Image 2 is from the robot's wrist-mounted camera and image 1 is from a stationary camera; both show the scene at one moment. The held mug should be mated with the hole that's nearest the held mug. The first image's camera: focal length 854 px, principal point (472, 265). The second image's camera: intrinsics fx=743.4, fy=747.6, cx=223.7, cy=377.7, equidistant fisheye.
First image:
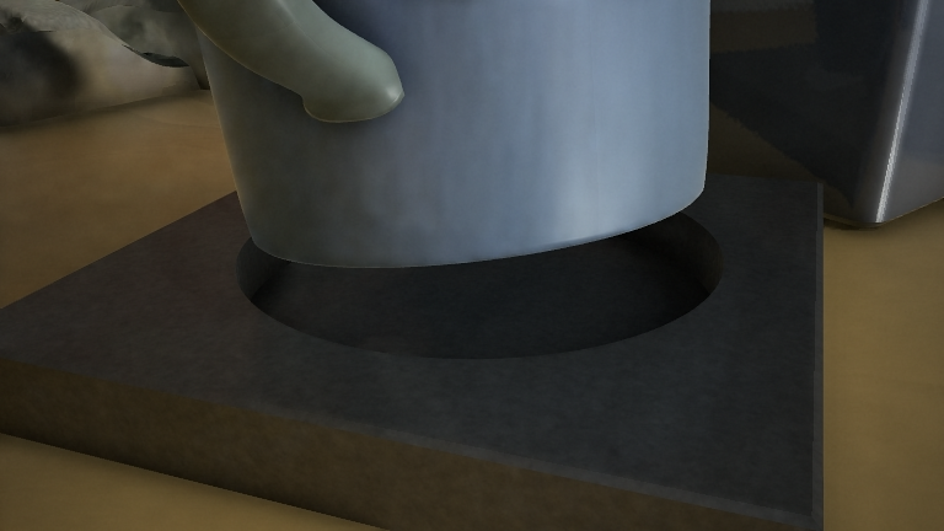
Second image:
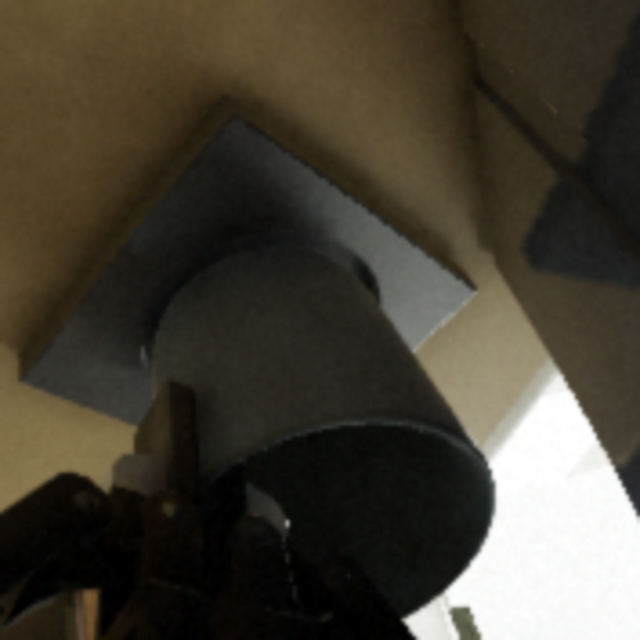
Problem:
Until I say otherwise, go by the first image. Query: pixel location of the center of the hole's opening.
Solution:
(478, 243)
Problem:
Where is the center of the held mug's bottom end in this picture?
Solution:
(476, 203)
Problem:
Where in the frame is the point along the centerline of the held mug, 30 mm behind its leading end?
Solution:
(455, 28)
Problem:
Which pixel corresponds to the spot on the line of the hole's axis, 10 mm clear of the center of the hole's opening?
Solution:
(477, 190)
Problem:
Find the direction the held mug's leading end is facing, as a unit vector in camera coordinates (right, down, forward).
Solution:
[0.12, 0.96, 0.27]
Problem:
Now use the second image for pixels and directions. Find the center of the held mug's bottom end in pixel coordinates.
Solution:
(268, 350)
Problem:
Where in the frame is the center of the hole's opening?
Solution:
(264, 333)
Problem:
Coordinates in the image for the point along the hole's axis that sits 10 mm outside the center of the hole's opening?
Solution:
(271, 353)
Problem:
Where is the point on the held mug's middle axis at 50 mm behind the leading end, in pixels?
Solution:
(300, 449)
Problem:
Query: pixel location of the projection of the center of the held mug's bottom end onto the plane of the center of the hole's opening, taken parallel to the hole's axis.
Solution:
(263, 334)
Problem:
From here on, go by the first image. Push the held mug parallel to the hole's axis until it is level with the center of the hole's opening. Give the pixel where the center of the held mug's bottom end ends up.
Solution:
(476, 244)
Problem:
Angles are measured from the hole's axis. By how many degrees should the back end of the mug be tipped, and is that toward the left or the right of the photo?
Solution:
6°, toward the right.
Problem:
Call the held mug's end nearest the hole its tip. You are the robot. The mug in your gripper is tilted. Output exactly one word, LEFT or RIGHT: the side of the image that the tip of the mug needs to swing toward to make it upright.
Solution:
LEFT
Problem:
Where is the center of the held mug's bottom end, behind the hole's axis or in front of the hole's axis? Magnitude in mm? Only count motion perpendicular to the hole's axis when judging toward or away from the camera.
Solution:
In front, 1 mm
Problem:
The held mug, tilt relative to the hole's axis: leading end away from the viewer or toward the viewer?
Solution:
Toward
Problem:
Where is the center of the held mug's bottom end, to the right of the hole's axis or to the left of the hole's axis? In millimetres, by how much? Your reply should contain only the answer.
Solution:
0 mm
